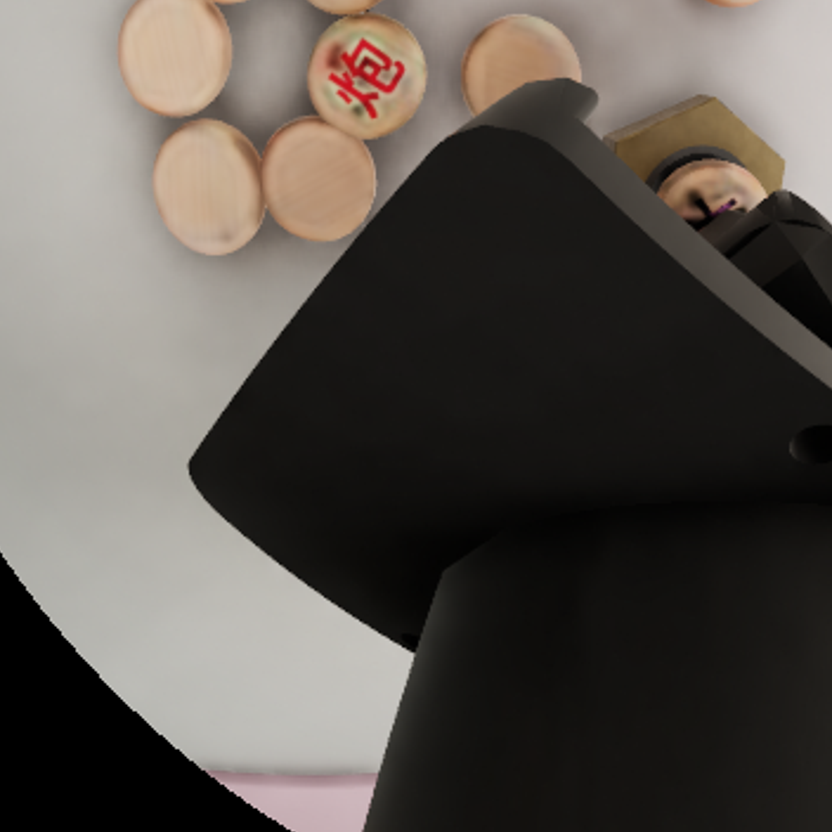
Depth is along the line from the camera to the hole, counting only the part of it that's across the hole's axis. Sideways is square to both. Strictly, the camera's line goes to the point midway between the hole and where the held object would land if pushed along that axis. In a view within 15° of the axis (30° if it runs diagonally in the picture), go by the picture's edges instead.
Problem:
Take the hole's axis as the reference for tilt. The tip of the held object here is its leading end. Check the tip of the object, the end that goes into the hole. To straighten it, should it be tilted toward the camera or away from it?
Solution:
Toward the camera

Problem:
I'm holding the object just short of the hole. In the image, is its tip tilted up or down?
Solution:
Up
